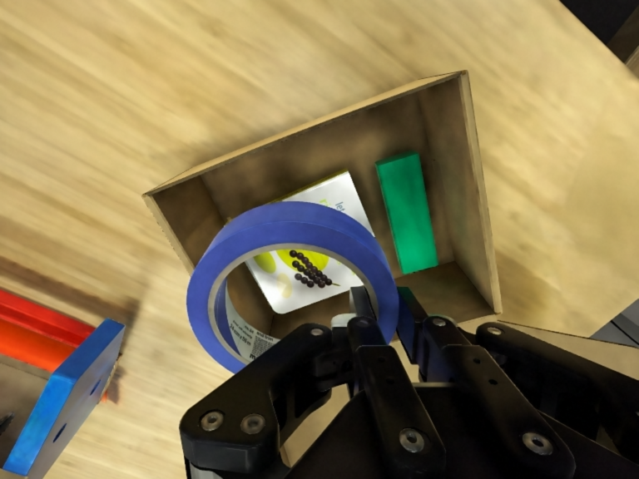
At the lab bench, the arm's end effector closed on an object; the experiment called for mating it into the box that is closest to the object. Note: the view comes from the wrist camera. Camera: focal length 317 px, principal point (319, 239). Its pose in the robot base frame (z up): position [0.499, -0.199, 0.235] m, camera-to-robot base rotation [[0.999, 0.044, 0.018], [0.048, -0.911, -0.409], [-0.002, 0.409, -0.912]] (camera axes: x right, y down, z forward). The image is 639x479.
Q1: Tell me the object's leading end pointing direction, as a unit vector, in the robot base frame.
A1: [-0.01, 0.04, -1.00]
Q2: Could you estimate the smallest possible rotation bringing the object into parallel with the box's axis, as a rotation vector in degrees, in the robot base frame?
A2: [-2, 0, 0]
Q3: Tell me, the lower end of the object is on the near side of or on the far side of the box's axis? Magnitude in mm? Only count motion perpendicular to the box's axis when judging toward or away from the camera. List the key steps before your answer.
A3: Leading end at (296, 288), box at (339, 262)
Gap along the axis ≈ 16.5 mm
Pushed straight in, it lands at (298, 273)
Its miss has a component of 11.0 px to the far side
Scale that way ≈ 1.47 px/mm
Offset = 11.0 / 1.47 = 7.5 mm
Answer: Far side, 7.5 mm
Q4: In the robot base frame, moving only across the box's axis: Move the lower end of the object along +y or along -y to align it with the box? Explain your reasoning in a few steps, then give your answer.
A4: Move right ≈ 24.0 mm, along [1.00, 0.04, 0.00]
Move to the far side ≈ -7.5 mm, along [0.04, -1.00, 0.00]
y: 24.0 × 0.04 + -7.5 × -1.0 = 8.5 mm
Answer: +y
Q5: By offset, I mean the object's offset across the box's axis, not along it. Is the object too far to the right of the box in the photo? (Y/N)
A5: N
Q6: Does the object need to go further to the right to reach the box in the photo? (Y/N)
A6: Y
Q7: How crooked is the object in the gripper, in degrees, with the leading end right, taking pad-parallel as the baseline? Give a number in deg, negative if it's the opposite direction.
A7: 0
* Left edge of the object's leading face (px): (203, 288)
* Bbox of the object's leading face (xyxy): [202, 201, 390, 356]
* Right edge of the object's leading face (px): (389, 289)
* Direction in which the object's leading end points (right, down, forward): [0.00, -0.45, 0.89]
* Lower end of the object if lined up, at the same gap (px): (340, 277)
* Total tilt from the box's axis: 2°
